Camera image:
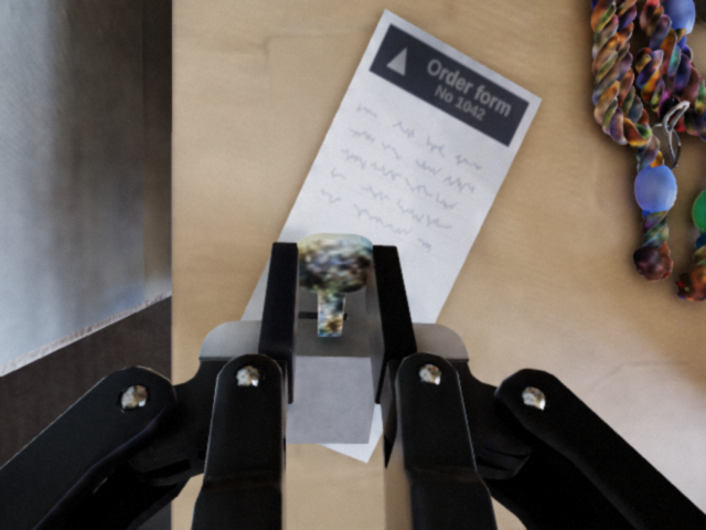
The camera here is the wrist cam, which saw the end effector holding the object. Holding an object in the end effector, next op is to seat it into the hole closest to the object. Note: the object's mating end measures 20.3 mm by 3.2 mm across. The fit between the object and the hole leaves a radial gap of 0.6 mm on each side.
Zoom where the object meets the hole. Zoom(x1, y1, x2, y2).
zoom(210, 170, 460, 420)
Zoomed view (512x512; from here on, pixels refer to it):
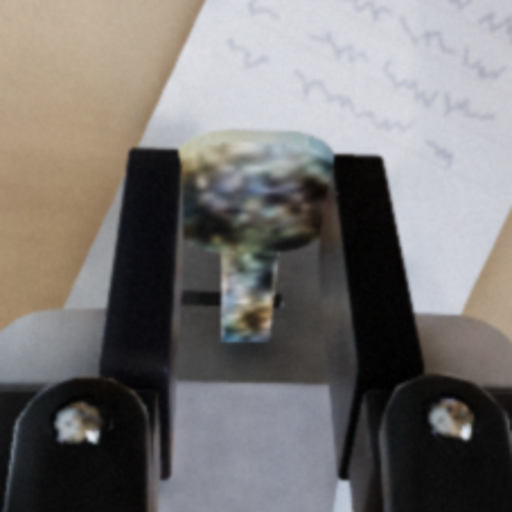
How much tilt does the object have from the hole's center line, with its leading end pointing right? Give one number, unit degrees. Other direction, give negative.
0
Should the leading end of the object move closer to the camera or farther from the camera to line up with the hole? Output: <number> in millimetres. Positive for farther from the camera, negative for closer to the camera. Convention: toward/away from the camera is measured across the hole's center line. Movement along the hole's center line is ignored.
+11.3
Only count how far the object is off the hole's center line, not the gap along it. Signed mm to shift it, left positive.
3.8 mm
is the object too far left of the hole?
no
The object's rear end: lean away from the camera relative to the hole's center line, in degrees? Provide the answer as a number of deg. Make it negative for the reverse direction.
-22
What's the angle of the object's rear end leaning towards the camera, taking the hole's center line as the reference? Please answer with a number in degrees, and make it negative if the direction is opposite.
+22
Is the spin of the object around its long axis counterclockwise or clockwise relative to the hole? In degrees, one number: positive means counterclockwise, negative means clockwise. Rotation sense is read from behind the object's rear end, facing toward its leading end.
+2
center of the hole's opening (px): (226, 299)
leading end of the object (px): (244, 334)
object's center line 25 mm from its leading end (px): (250, 258)
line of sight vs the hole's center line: 52°
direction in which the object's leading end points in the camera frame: [-0.08, 0.60, 0.80]
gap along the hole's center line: 1.2 mm
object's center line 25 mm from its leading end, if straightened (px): (253, 215)
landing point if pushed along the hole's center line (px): (244, 339)
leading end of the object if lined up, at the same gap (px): (226, 294)
